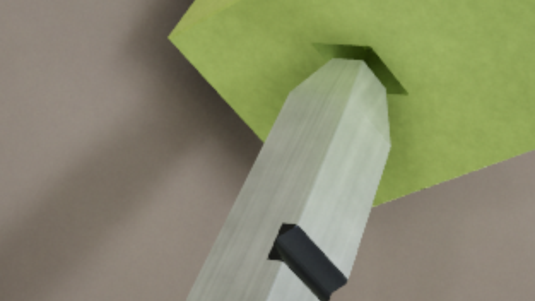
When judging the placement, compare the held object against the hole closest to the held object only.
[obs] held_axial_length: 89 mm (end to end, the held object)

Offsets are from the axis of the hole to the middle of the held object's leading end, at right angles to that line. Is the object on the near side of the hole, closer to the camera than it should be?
Yes

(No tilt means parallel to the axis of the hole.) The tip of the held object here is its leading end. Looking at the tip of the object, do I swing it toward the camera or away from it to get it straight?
Toward
